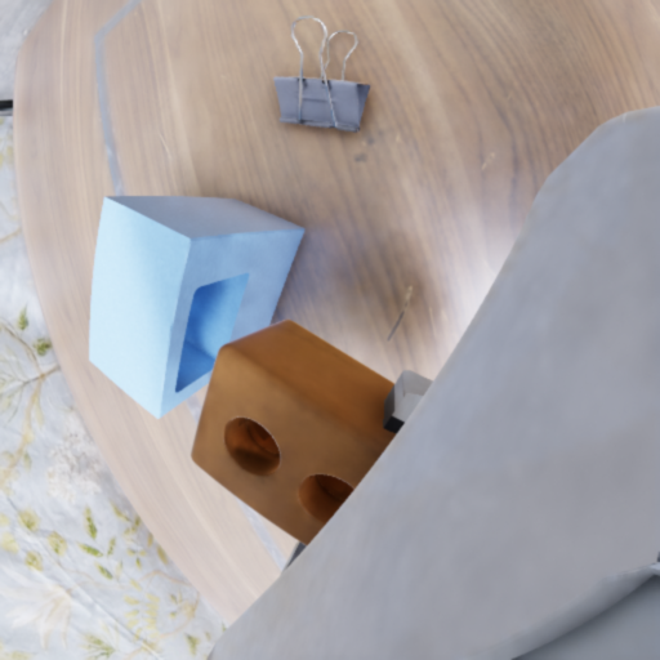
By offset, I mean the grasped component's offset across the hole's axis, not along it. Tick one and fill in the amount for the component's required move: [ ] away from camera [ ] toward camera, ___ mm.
Away from camera, 32.3 mm

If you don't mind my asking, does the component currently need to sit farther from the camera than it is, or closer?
farther

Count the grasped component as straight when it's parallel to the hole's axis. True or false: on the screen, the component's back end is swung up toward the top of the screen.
False

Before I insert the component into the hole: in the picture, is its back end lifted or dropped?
Dropped

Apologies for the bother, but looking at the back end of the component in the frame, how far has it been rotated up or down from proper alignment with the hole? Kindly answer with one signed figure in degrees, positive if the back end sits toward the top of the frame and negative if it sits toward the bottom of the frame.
-4°

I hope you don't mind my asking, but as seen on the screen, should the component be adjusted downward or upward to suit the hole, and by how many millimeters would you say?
Upward, 14.7 mm

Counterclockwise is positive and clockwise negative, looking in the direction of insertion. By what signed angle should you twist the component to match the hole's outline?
+2°

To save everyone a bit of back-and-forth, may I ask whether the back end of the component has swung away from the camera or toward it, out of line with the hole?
Toward
